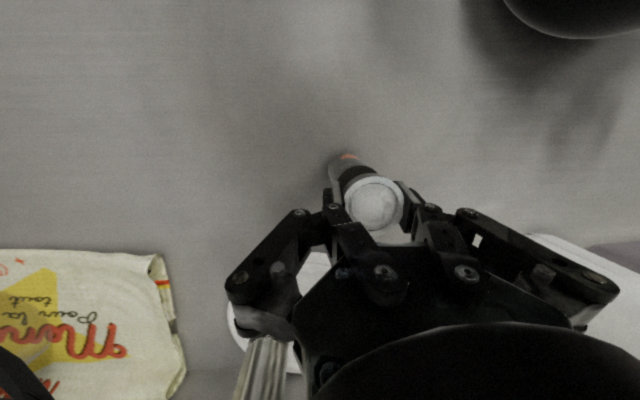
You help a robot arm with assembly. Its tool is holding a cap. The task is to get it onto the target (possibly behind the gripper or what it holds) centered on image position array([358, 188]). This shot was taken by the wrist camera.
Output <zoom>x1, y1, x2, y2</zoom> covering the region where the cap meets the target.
<zoom>300, 140, 420, 260</zoom>
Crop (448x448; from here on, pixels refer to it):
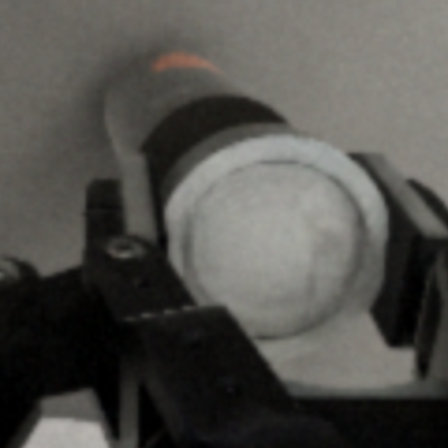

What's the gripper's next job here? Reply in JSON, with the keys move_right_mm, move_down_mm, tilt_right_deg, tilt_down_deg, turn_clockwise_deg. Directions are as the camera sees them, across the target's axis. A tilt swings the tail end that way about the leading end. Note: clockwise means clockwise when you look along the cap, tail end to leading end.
{"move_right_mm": 0.6, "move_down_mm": 1.5, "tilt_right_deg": 3, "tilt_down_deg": 3, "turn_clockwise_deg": 0}
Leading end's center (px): (258, 231)
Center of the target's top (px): (219, 182)
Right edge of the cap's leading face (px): (368, 231)
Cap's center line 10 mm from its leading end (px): (269, 248)
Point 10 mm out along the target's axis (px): (228, 195)
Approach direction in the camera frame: [-0.04, -0.32, 0.95]
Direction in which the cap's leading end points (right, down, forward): [0.02, -0.27, 0.96]
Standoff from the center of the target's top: 38.1 mm
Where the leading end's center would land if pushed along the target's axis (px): (217, 176)
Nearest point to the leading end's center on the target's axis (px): (261, 239)
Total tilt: 4 degrees
